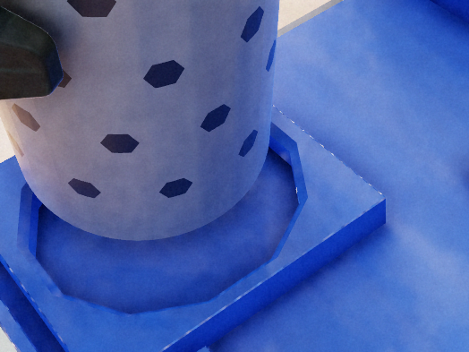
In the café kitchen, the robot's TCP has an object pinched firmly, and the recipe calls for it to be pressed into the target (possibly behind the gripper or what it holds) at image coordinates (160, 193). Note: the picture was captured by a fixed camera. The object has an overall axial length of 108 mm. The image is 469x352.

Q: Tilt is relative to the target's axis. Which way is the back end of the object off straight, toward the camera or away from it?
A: Toward the camera, by 14°.

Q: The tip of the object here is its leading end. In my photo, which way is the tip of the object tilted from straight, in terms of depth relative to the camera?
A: Away from the camera

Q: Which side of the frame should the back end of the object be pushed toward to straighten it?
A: Left

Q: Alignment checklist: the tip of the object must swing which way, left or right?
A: right

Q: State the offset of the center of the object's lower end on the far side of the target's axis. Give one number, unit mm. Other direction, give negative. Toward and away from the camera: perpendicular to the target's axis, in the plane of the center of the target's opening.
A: +12.3

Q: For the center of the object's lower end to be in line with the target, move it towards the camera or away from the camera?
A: towards
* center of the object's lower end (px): [144, 129]
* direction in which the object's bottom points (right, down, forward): [-0.06, 0.48, 0.88]
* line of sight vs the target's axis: 44°
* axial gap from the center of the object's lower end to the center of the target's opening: 9.1 mm
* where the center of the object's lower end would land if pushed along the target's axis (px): [152, 156]
